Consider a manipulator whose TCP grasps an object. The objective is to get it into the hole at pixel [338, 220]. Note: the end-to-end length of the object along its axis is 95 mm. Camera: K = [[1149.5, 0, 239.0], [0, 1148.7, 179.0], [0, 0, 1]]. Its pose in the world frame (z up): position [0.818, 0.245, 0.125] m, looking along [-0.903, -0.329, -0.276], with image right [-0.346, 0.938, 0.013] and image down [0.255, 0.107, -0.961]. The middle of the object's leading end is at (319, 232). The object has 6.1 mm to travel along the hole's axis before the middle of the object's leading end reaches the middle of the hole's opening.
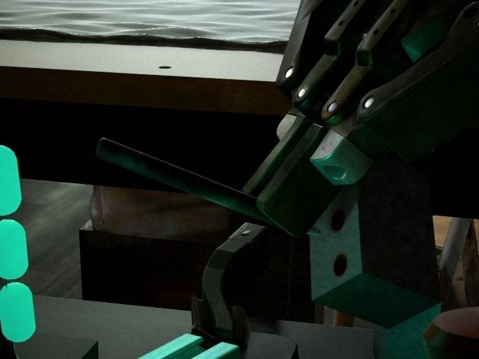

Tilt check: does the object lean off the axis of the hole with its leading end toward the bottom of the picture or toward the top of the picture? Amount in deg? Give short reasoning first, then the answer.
Leading end at (319, 232)
50 mm back along its center line: (209, 190)
If it were straight, that would be at (210, 189)
The difference has a component of 1.7 px toward the bottom of the picture
At about 2.84 px/mm, that's 1.7 / 2.84 = 0.6 mm
Its rear end leans asin(0.6 / 50) = 1° that way, so its leading end points toward the top of the picture
=> 1 degree up
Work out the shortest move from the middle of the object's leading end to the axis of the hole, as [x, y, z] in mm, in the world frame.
[-2.8, 1.5, 6.2]
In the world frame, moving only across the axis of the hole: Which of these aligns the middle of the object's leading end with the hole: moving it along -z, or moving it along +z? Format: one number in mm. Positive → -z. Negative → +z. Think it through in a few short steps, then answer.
Move toward the bottom of the picture ≈ -6.9 mm, along [0.37, -0.25, -0.89]
Move to the far side ≈ 0.3 mm, along [-0.67, -0.74, -0.07]
z: -6.9 × -0.89 + 0.3 × -0.07 = 6.1 mm
=> -6.1
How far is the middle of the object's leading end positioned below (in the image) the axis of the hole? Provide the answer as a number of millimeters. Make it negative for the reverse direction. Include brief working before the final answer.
Leading end at (319, 232), hole at (338, 220)
Gap along the axis ≈ 6.1 mm
Pushed straight in, it lands at (331, 237)
Its miss has a component of 18.4 px toward the bottom of the picture
Scale that way ≈ 2.65 px/mm
Offset = 18.4 / 2.65 = 6.9 mm
=> 6.9
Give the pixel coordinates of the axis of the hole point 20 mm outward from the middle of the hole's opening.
(296, 203)
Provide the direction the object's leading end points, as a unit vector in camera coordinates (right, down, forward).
[0.81, 0.32, 0.49]
